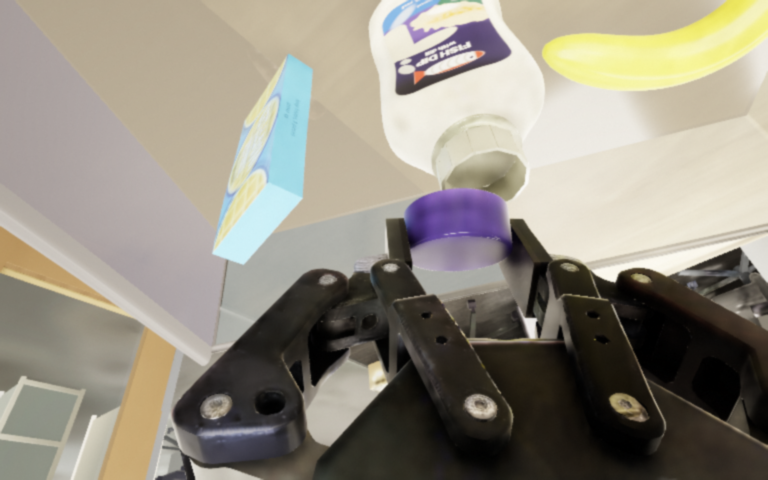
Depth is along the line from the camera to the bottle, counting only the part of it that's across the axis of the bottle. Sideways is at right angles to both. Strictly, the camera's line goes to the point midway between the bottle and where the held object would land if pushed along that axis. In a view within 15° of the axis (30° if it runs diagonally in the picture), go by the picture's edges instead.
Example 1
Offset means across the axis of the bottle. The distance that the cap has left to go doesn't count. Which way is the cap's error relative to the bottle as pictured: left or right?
Left

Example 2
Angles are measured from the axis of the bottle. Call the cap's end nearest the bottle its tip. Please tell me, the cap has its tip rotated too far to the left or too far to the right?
Too far to the right.

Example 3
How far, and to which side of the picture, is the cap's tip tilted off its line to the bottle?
10° to the right

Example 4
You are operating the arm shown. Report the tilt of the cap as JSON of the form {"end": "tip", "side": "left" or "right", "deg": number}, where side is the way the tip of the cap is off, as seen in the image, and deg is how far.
{"end": "tip", "side": "right", "deg": 10}

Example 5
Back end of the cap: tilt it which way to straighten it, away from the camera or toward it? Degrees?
Toward the camera, 15°
